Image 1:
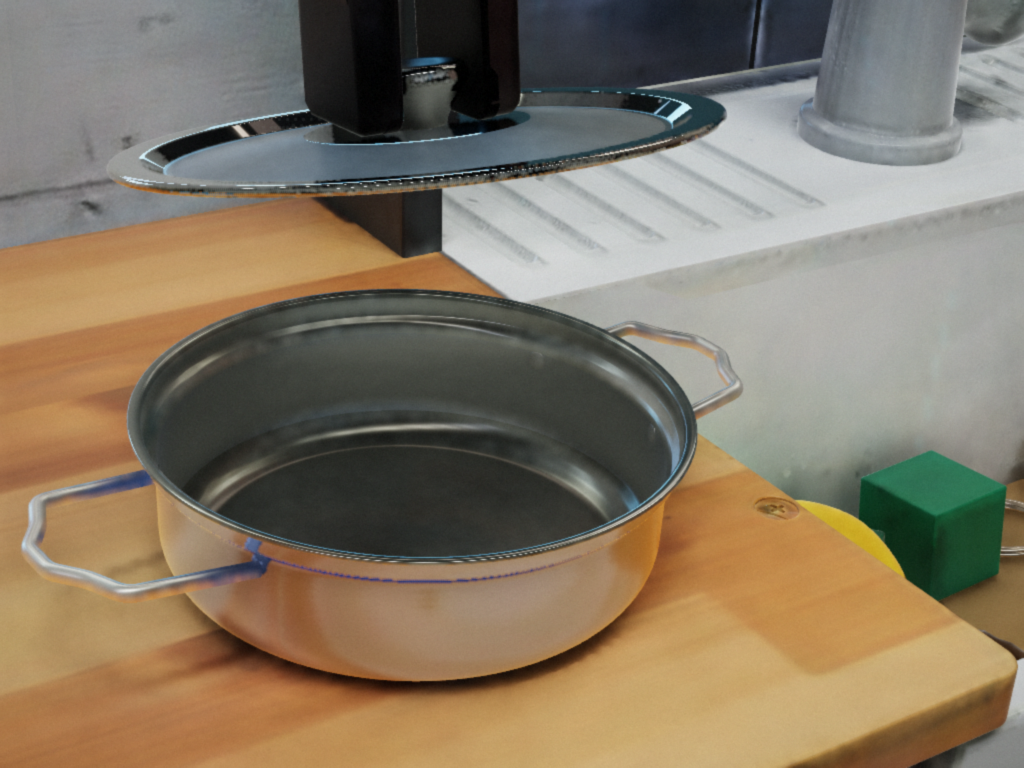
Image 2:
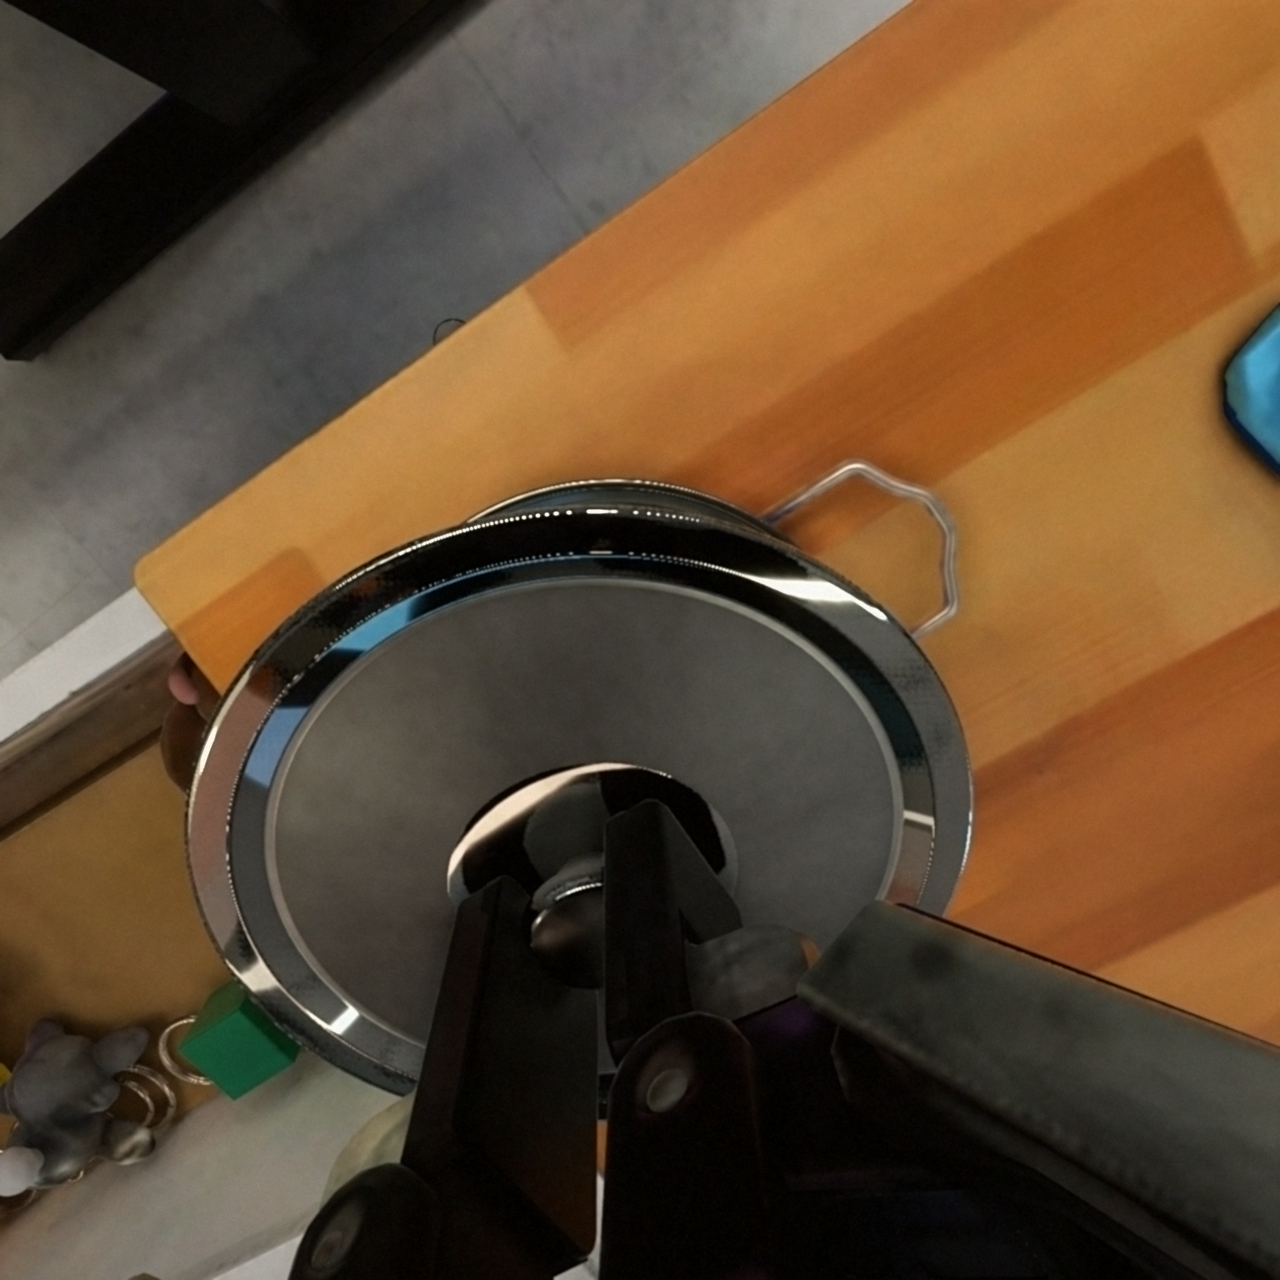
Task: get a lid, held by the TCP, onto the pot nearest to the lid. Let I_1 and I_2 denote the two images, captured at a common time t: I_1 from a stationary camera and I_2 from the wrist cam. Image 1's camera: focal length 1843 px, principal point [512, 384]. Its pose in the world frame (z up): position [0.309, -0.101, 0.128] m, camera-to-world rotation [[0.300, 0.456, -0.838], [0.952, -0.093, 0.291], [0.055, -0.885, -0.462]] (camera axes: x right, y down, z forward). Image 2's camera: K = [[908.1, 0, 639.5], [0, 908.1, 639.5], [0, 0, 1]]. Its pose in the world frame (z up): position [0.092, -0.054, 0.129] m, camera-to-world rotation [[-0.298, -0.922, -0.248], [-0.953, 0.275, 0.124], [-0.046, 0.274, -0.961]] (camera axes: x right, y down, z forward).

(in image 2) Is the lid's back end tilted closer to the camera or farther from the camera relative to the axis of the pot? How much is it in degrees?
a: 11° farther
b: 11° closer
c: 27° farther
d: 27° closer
a

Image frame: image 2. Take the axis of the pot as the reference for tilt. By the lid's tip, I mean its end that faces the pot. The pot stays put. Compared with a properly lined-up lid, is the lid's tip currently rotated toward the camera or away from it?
The tip is rotated 11° toward the camera.

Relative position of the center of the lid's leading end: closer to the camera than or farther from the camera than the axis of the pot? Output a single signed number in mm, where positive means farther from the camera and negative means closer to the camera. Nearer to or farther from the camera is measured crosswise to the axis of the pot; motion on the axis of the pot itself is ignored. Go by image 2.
-5.8

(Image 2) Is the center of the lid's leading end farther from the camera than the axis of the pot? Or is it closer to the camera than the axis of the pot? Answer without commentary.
closer

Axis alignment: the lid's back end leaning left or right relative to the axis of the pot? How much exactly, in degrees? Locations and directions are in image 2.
right, 10°

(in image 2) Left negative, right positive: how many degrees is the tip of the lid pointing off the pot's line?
-10°
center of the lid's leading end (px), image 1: [418, 149]
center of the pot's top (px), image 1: [414, 406]
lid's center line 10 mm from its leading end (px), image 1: [412, 87]
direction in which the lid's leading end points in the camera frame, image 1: [0.08, 0.96, 0.27]
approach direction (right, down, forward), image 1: [-0.05, 0.89, 0.46]
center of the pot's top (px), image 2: [616, 750]
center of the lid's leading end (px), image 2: [594, 860]
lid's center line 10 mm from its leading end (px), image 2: [597, 916]
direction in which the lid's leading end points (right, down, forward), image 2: [-0.09, -0.47, 0.88]
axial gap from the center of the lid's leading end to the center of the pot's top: 50.3 mm
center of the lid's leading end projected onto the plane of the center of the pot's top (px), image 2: [620, 721]
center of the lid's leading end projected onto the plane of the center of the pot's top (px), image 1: [409, 422]

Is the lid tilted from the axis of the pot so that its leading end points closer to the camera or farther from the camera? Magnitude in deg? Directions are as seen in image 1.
closer, 12°

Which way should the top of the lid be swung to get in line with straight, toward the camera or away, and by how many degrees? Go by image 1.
Toward the camera, 12°

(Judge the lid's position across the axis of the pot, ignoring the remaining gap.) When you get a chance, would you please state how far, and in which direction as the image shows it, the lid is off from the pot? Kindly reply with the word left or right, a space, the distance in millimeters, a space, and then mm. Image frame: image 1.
left 0.8 mm

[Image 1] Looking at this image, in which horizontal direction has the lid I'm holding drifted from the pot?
To the left.
